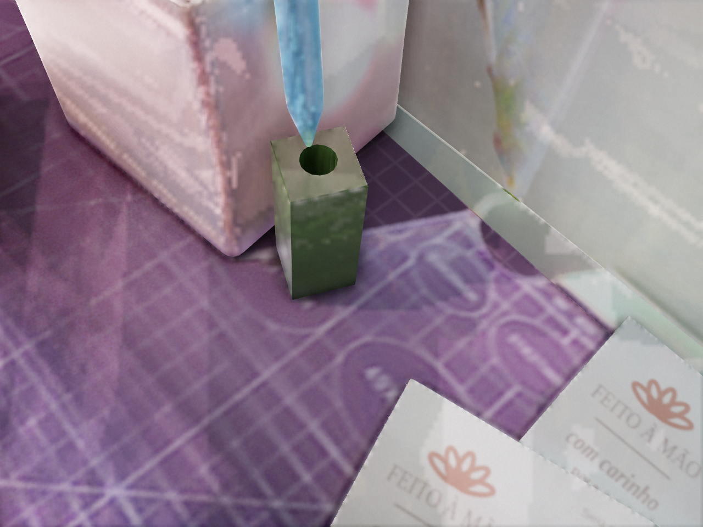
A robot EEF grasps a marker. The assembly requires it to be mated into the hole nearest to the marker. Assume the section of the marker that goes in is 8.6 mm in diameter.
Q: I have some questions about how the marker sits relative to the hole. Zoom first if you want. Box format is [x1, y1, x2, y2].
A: [230, 40, 400, 210]
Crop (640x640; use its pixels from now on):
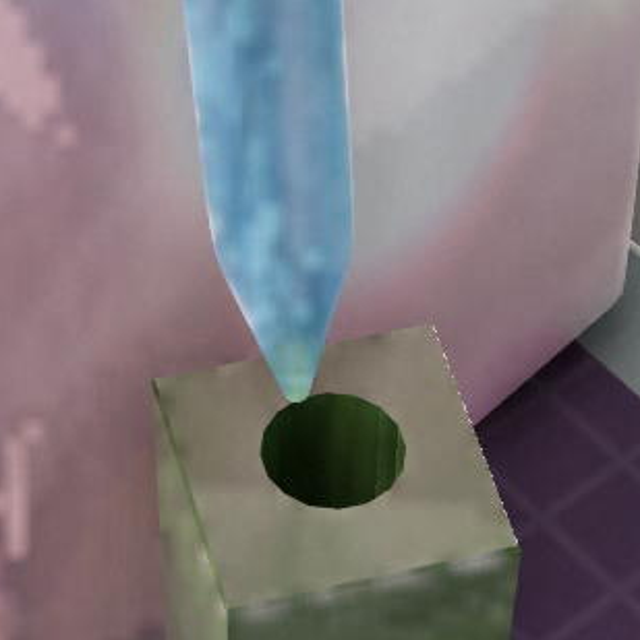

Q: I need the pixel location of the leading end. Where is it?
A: [296, 392]

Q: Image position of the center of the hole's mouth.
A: [333, 450]

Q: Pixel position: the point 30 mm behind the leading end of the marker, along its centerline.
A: [267, 48]

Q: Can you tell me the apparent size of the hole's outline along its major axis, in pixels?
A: 147 px

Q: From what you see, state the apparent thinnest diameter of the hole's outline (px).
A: 115 px

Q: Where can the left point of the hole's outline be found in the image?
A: [259, 447]

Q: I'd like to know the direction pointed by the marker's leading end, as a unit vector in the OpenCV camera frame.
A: [0.01, 0.51, 0.86]

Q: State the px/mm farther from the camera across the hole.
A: 12.0

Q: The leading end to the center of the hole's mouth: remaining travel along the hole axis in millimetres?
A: 5.1 mm

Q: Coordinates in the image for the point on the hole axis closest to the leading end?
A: [334, 402]

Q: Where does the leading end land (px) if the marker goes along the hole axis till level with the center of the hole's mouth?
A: [295, 440]

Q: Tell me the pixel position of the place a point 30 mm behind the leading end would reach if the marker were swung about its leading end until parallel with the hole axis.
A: [301, 54]

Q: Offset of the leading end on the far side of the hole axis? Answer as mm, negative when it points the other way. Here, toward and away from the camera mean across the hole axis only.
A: 0.7

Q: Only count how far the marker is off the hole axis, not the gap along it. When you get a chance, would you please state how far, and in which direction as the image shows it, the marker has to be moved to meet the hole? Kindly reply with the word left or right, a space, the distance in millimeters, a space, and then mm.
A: right 2.5 mm

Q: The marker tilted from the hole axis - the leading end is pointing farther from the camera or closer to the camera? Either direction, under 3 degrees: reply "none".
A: none

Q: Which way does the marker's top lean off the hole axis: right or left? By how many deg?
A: left, 4 degrees

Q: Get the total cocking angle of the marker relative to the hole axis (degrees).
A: 4 degrees
